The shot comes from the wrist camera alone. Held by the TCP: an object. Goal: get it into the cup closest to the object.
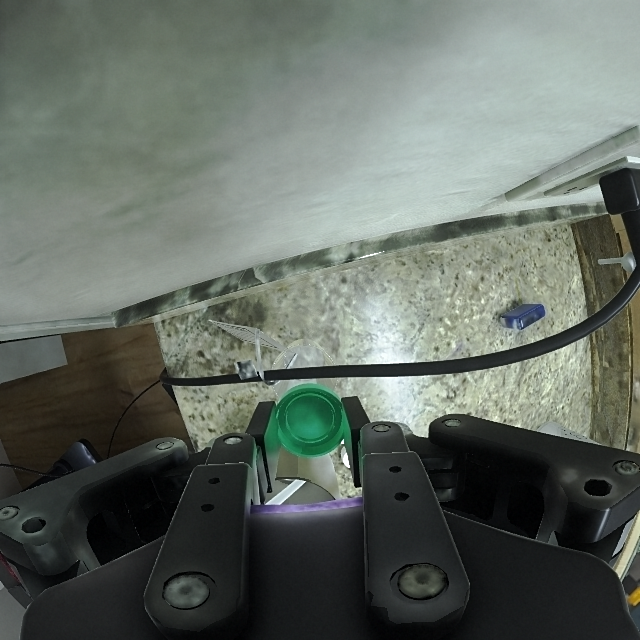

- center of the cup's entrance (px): (304, 377)
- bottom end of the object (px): (309, 416)
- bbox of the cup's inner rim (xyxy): [271, 346, 336, 408]
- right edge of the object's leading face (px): (345, 416)
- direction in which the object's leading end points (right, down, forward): [-0.03, -0.02, 1.00]
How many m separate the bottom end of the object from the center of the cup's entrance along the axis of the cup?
Hard to tell from nearly end-on: probably 0.0960 to 0.1210 m. A look from the side would settle it.
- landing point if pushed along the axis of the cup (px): (307, 365)
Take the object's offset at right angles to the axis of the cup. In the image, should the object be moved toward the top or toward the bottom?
Bottom
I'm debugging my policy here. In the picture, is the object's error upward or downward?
Upward
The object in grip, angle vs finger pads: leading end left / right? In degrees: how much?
0°
